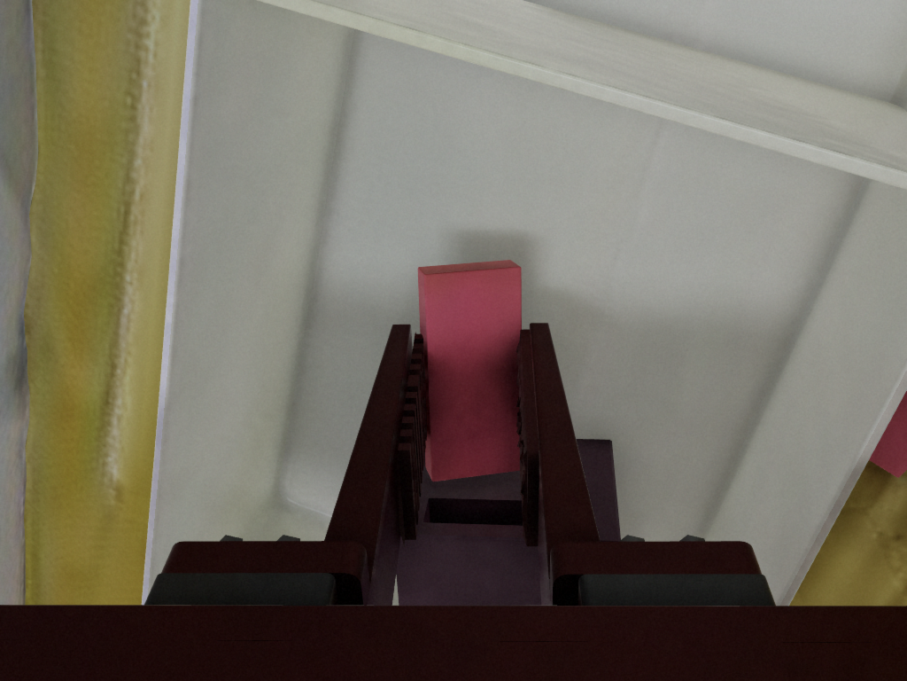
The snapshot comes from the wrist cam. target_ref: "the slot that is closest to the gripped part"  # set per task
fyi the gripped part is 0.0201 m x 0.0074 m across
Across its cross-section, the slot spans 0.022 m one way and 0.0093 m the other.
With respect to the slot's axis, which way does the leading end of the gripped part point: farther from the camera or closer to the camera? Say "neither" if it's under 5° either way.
closer

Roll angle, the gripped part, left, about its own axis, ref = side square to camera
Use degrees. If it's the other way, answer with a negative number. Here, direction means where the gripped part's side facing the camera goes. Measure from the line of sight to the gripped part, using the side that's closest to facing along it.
-13.8

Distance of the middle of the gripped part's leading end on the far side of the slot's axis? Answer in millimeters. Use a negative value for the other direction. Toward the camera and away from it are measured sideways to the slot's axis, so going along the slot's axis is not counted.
+3.0

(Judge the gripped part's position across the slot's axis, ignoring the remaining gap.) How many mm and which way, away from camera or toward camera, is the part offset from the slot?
3.0 mm away from the camera.

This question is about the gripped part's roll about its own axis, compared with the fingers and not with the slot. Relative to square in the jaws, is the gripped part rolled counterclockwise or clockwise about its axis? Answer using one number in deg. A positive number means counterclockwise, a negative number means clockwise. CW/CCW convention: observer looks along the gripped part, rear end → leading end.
+15.6

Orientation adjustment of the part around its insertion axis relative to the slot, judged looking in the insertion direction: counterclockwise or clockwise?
clockwise

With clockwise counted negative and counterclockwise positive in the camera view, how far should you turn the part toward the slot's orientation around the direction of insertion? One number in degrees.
-19.7°
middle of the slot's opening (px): (475, 511)
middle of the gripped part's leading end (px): (473, 469)
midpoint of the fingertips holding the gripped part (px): (471, 370)
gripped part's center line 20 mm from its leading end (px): (471, 383)
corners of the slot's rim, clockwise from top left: (428, 497), (526, 500), (524, 525), (422, 522)
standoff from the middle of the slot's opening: 8.9 mm
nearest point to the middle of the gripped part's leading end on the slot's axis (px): (473, 476)
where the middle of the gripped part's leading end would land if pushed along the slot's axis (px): (475, 503)
